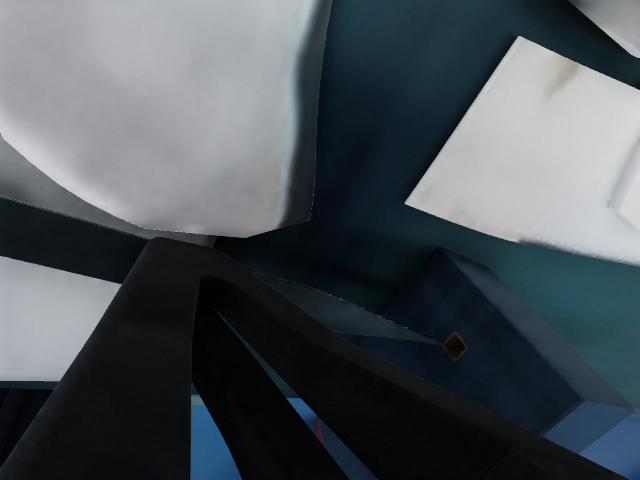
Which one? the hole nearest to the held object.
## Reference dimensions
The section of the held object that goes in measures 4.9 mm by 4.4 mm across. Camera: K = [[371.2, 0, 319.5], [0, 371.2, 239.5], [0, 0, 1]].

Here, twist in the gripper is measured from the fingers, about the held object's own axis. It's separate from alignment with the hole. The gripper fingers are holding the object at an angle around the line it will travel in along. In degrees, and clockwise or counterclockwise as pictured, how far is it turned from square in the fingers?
22 degrees, counterclockwise
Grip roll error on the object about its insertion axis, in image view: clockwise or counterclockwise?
counterclockwise
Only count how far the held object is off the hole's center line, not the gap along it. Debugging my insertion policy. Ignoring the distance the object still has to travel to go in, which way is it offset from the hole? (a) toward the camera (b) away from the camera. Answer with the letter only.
b
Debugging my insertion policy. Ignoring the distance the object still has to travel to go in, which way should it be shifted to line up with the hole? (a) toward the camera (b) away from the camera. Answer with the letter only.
a
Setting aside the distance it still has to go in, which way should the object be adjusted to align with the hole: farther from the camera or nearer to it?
Nearer
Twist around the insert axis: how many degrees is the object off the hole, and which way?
26°, counterclockwise
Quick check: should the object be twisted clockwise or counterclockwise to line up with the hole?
clockwise
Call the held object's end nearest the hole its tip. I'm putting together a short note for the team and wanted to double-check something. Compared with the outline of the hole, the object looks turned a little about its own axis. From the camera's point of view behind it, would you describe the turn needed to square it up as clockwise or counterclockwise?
Clockwise
